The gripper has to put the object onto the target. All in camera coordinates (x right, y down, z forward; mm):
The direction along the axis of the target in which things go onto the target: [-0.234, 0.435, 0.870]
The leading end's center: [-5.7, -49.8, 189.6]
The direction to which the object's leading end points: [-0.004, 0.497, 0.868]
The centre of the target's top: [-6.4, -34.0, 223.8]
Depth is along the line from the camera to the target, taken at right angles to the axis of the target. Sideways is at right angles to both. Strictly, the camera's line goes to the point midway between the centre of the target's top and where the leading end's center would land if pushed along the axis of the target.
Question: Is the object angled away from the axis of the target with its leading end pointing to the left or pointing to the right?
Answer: right
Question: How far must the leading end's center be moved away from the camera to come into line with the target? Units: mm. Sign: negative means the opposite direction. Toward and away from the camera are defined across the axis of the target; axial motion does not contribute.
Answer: 3.1
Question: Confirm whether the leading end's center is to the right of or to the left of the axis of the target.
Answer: left
